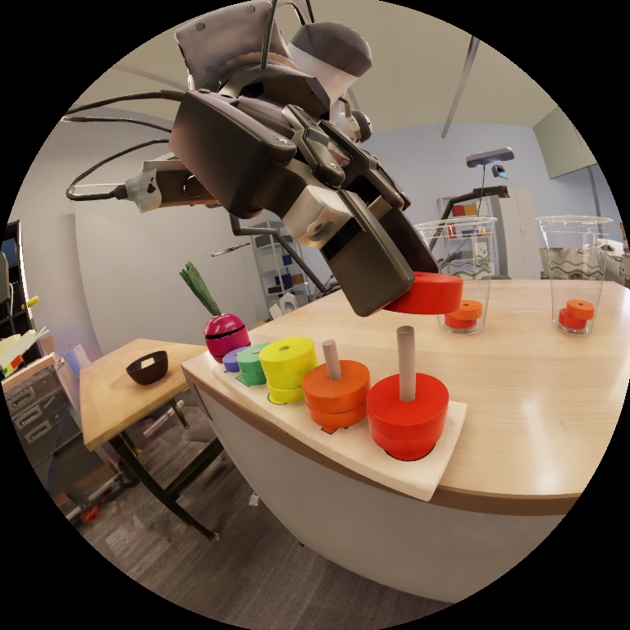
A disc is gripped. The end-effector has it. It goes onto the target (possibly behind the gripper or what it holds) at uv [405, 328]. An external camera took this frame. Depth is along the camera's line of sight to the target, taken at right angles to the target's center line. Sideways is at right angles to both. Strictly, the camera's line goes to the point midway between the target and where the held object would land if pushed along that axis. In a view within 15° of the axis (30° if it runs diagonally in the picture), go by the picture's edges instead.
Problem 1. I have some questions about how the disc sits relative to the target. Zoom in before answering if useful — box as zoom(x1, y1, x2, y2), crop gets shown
zoom(320, 200, 480, 360)
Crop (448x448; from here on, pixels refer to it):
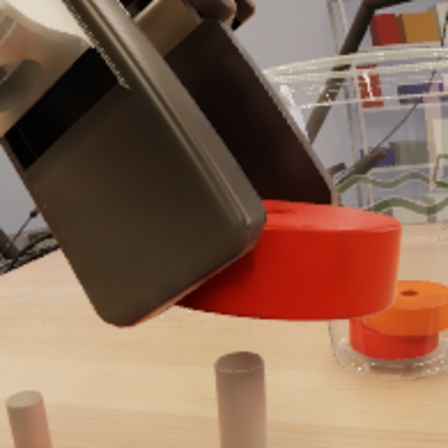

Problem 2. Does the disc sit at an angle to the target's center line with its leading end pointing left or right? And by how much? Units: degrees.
8.9° left

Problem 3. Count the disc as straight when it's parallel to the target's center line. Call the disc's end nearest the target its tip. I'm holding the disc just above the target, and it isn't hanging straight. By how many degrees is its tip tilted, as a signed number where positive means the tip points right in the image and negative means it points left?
-8.9°

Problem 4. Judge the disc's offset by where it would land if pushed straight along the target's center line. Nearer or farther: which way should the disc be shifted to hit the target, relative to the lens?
Nearer

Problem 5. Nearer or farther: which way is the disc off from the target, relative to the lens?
Farther

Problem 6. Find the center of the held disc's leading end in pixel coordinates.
[262, 285]

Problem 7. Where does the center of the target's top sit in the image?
[239, 359]

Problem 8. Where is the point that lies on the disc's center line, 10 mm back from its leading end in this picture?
[265, 211]

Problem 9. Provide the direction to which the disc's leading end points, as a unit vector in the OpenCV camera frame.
[0.04, 0.96, 0.27]

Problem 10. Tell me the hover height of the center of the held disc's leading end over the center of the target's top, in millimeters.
8.4

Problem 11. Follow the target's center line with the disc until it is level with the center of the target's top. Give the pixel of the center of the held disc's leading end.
[266, 344]
